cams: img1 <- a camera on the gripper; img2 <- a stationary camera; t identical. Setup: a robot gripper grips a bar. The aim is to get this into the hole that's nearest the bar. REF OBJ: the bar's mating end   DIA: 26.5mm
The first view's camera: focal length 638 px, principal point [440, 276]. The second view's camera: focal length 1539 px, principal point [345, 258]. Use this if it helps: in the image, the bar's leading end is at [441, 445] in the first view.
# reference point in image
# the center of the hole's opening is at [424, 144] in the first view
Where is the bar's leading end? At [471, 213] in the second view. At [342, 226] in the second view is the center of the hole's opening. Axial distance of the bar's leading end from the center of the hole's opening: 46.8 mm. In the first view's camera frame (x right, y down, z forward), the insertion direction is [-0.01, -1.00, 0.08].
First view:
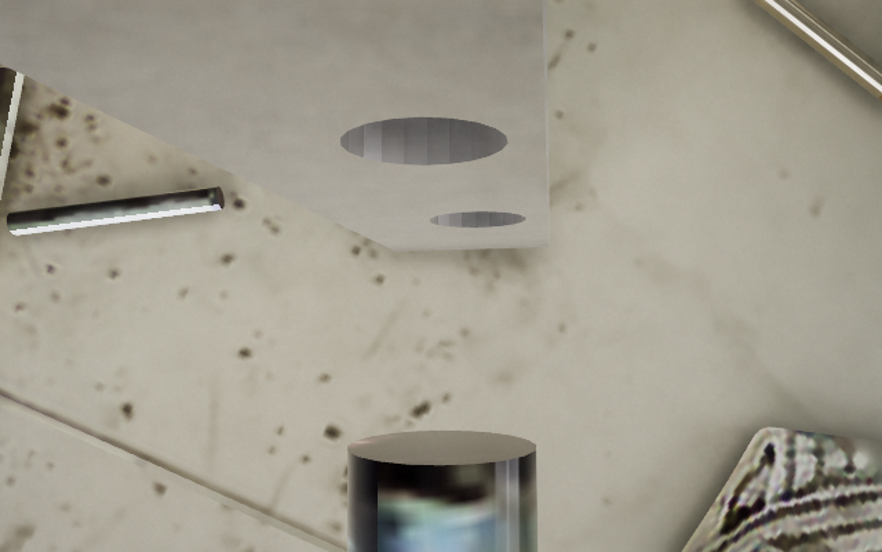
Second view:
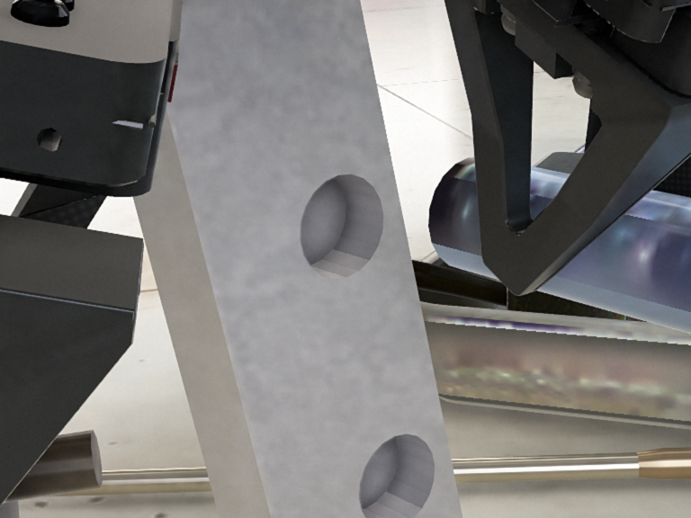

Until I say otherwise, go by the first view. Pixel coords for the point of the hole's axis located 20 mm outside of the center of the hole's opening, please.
[425, 264]
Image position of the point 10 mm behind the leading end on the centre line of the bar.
[442, 517]
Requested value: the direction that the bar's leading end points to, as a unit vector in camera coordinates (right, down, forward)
[-0.01, -1.00, 0.08]
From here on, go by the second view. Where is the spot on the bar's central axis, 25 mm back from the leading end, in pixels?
[547, 231]
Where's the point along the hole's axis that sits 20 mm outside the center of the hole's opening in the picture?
[392, 240]
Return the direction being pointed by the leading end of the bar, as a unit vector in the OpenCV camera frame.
[-0.62, -0.18, 0.77]
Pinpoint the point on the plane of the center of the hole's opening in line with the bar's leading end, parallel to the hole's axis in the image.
[347, 182]
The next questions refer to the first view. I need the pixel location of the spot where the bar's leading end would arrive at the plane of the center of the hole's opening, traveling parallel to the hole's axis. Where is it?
[438, 122]
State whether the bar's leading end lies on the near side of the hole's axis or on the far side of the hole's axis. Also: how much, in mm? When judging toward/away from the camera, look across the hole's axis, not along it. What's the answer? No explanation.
near side, 11 mm
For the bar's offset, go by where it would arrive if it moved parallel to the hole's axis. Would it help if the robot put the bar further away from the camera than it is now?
Yes
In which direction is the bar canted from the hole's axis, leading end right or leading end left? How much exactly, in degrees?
0°
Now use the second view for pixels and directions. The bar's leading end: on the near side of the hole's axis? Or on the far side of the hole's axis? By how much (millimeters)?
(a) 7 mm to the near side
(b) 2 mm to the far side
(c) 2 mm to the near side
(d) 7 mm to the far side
c
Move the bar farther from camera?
Yes
